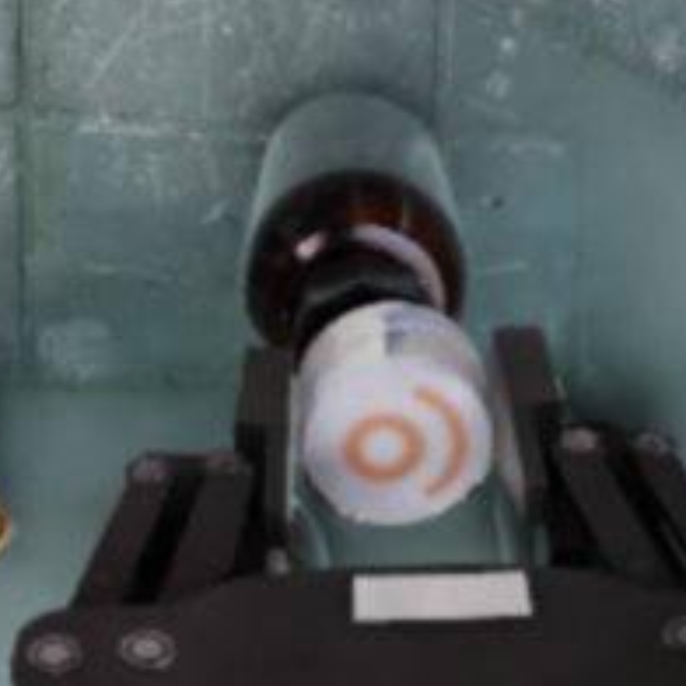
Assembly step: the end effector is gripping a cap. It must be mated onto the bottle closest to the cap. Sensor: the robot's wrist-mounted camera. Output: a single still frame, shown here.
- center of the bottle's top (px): x=368, y=352
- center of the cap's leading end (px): x=389, y=389
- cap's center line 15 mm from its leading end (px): x=394, y=429
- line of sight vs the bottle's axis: 23.5°
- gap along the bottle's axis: 12.6 mm
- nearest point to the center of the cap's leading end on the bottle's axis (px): x=371, y=381
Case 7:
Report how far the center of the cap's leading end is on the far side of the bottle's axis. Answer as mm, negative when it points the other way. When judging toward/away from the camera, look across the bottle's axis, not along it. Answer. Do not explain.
1.8
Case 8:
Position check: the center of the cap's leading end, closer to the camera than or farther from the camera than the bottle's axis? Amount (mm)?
1.8 mm farther
